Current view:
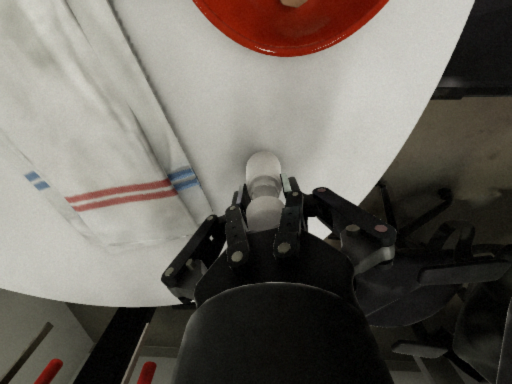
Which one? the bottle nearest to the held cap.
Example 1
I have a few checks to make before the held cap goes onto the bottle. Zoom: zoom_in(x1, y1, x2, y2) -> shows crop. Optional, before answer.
zoom_in(210, 150, 310, 250)
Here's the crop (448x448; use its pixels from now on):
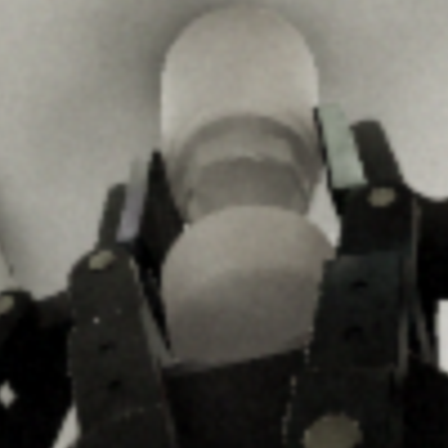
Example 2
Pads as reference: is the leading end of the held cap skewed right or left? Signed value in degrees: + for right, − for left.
0
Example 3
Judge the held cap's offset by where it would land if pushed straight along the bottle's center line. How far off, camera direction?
2.0 mm too close to the camera.
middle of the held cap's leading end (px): (251, 282)
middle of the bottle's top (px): (245, 207)
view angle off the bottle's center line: 31 degrees
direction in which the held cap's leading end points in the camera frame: [0.00, -0.55, 0.83]
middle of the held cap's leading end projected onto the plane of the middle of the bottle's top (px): (245, 199)
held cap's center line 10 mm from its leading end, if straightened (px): (253, 318)
